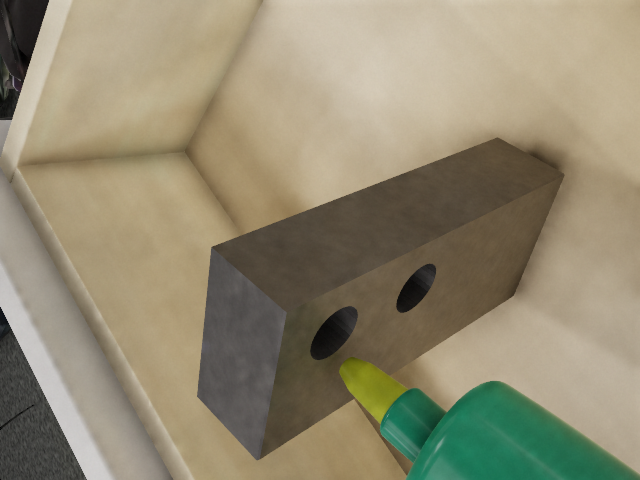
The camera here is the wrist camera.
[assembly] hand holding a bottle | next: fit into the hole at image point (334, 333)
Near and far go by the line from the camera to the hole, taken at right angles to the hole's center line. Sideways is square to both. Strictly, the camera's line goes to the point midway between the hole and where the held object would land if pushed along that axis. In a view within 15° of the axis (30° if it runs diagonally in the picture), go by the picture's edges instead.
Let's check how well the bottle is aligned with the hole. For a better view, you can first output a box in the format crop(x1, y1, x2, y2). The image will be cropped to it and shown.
crop(260, 230, 510, 480)
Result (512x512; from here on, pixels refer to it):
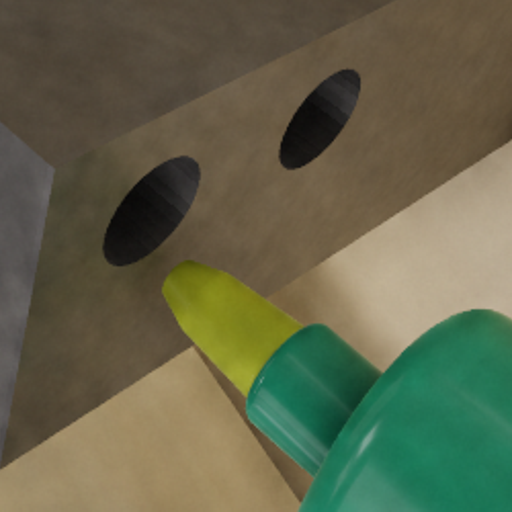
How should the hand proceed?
Swing the bottle's rear end 3° toward the viewer, pivoting on its leading end. Shift the bottle 3.8 mm toward the top of the picture and 10.7 mm toward the viewer. Then slide it straight in.
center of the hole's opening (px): [152, 211]
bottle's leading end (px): [176, 275]
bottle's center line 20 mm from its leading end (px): [304, 387]
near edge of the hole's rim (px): [129, 191]
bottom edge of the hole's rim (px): [108, 263]
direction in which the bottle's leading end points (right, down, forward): [-0.69, -0.53, 0.49]
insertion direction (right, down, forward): [-0.68, -0.52, 0.52]
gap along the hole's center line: 2.5 mm
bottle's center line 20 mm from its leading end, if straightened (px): [302, 386]
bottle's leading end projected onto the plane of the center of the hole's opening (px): [161, 263]
